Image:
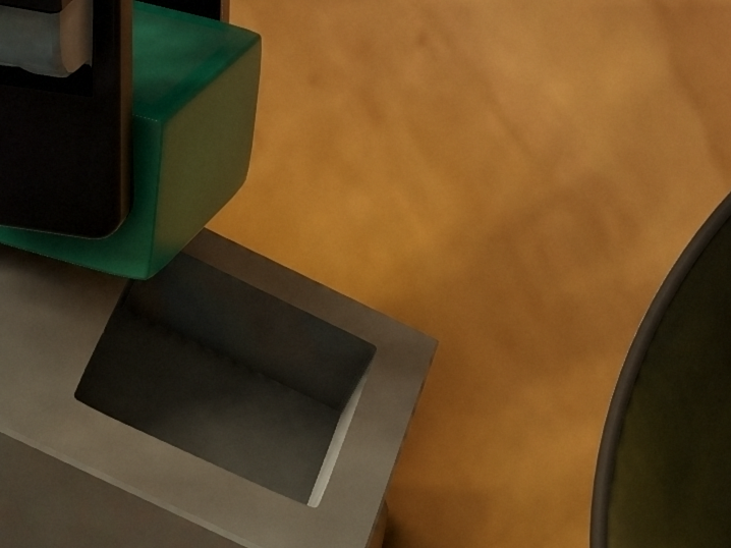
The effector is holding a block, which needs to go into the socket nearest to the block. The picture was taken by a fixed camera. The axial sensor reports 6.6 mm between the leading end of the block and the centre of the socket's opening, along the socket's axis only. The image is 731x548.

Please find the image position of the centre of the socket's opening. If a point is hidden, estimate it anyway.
(230, 370)
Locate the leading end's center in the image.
(92, 201)
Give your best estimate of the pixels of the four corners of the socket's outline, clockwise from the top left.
(149, 235), (378, 346), (316, 514), (68, 397)
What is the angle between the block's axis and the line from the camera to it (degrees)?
61
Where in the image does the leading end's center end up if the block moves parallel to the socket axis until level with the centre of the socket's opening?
(77, 235)
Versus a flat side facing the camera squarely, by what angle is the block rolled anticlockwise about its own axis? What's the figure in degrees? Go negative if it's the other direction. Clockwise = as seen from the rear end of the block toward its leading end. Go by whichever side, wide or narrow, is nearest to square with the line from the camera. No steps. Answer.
-25
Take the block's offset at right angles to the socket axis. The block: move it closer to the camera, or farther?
Closer
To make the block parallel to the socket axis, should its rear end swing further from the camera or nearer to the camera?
nearer
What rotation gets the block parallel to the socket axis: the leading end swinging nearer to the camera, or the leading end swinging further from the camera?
further
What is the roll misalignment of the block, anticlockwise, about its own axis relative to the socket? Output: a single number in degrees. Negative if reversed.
-11
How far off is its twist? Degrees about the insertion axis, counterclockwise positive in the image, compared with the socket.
-11
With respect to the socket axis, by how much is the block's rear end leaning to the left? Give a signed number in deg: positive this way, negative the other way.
18
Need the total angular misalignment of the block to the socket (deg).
19
